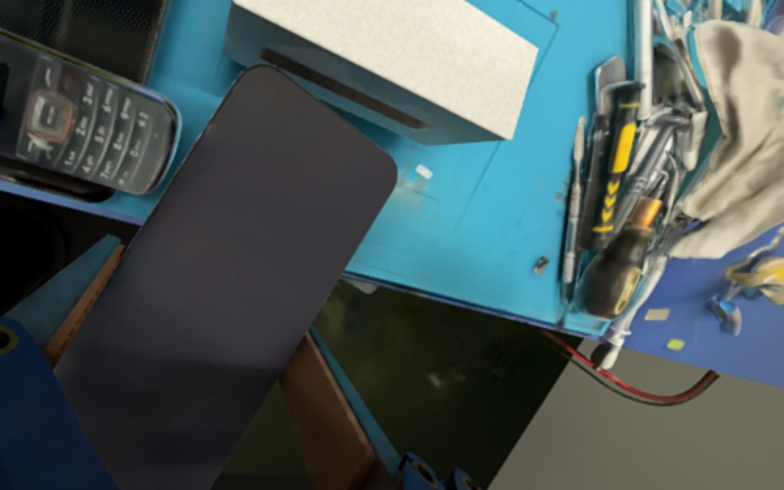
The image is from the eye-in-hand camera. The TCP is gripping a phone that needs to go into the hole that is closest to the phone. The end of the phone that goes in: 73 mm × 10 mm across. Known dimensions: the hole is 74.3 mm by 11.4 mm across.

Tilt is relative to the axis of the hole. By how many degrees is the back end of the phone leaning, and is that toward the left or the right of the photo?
14°, toward the left.

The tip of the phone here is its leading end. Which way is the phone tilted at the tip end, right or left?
Right

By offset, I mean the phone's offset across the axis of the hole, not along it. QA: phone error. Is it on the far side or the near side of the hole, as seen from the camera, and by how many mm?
Near side, 5.3 mm

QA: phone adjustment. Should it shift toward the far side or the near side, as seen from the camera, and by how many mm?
Far side, 5.3 mm

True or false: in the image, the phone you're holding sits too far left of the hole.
True

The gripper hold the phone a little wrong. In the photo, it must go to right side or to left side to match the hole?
Right side
